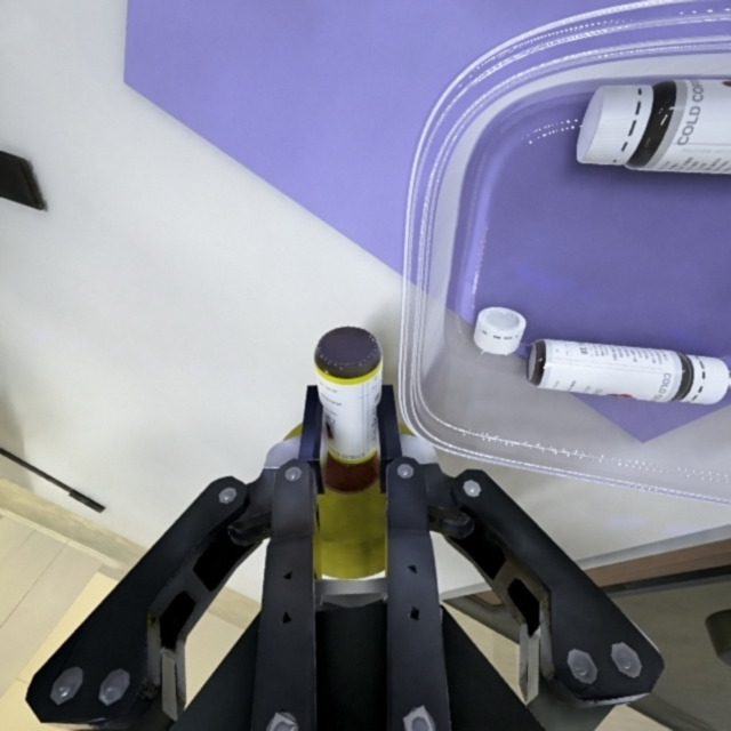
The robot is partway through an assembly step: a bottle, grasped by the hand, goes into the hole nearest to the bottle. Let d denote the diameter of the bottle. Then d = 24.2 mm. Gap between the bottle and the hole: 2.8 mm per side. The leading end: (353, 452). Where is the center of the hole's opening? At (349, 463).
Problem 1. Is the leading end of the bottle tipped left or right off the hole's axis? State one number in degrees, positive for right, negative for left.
0

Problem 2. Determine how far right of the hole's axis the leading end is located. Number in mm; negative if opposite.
2

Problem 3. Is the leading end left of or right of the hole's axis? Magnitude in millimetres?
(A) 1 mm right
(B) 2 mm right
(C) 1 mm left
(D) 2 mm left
B

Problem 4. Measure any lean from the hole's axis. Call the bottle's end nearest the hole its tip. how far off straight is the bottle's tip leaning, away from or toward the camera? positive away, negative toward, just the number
+6°

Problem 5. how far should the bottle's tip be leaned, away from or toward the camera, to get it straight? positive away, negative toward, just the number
-6°

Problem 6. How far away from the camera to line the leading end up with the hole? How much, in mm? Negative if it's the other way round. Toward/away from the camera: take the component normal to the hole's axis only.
-2

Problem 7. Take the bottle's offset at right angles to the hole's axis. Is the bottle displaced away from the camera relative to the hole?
Yes

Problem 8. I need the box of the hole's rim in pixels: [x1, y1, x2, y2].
[318, 439, 379, 491]

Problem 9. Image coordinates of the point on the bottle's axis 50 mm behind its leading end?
(349, 383)

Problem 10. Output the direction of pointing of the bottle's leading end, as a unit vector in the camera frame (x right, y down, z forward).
[0.00, 0.69, 0.72]

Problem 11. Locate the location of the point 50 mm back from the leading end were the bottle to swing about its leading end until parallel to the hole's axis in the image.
(349, 374)

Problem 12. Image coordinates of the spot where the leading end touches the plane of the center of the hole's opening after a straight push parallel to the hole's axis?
(353, 459)
